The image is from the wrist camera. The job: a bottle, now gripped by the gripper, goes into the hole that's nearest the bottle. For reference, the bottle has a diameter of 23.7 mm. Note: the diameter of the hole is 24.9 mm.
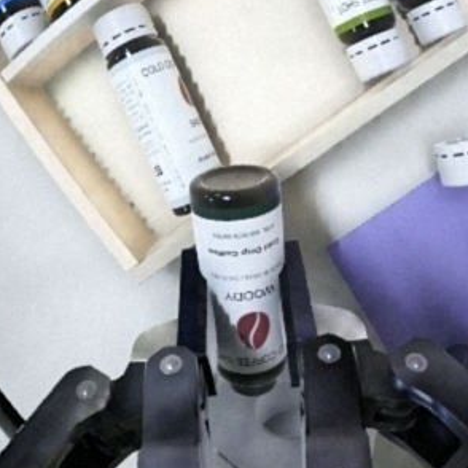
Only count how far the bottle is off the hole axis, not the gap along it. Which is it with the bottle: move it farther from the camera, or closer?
Move it closer to the camera, 3.3 mm.
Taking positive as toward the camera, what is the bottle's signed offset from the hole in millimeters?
-3.3 mm
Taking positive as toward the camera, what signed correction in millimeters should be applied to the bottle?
+3.3 mm
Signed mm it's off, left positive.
11.6 mm
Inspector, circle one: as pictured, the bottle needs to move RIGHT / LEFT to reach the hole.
Right
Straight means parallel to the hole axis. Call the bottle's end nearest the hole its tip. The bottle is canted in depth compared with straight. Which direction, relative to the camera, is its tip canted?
Toward the camera
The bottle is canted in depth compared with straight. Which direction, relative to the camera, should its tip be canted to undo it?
Away from the camera
